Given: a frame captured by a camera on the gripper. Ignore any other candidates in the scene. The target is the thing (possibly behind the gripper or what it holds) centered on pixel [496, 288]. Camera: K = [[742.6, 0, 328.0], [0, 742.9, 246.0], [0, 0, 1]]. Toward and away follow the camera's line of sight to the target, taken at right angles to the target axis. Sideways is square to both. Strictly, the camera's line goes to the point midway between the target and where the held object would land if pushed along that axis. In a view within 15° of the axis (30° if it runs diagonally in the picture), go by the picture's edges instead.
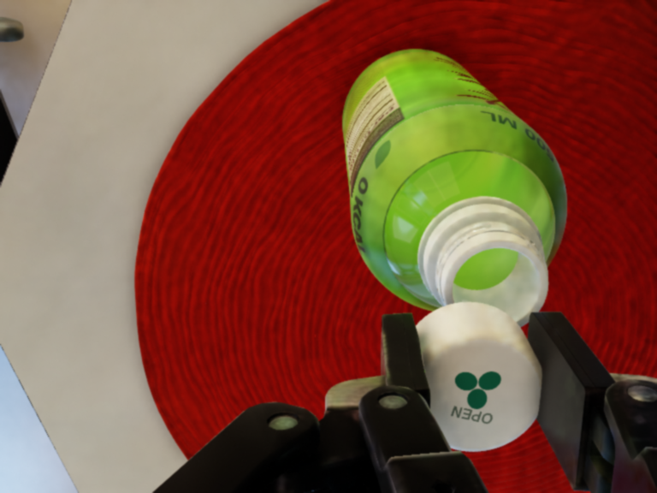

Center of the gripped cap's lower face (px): (464, 357)
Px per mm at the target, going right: 4.3
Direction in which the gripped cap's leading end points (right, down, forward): [0.01, -0.33, 0.95]
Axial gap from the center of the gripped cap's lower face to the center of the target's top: 5.5 mm
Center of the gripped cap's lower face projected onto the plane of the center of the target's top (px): (460, 346)
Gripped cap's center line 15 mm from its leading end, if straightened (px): (475, 392)
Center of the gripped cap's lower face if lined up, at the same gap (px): (501, 298)
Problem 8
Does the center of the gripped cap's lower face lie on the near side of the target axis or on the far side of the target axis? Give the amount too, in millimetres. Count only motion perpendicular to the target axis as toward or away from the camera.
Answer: Far side, 11.2 mm
